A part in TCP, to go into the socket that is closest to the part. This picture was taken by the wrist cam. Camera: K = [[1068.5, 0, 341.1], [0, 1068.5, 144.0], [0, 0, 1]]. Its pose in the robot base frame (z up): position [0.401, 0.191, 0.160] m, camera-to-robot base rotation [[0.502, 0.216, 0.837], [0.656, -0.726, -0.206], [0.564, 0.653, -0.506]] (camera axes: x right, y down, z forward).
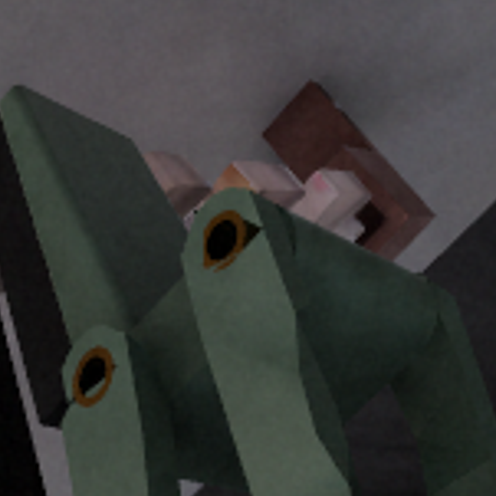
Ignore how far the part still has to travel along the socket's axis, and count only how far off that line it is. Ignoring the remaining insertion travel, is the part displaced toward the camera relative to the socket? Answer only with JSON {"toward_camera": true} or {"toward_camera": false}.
{"toward_camera": false}
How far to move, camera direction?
3.0 mm toward the camera.
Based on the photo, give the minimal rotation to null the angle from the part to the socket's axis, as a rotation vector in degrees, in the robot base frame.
[0, 0, 0]
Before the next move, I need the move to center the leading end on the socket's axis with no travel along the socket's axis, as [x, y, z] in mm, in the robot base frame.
[0.1, 3.7, 0.4]
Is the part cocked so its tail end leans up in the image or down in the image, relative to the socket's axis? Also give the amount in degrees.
Hard to tell from this view: somewhere between 19° up and 33° down. I'd look again from closer, or from another side.
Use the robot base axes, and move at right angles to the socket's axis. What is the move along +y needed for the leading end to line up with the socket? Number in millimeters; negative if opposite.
3.7
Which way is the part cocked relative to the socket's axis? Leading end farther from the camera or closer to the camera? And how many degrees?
Unclear from this view: somewhere between 15° closer and 38° farther. A closer look or another angle would help.
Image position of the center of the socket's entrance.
[358, 224]
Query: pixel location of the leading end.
[343, 232]
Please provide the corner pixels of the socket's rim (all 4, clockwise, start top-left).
[363, 193], [387, 219], [353, 255], [329, 229]
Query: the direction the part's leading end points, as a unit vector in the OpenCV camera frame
[0.36, 0.06, 0.93]
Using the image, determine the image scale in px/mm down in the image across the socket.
3.3
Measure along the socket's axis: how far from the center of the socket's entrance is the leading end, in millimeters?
Hard to tell from this far: about 0 to 26 mm. A closer look would help.
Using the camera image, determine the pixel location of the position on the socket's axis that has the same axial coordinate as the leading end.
[352, 224]
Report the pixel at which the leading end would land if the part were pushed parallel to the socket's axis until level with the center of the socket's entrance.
[349, 232]
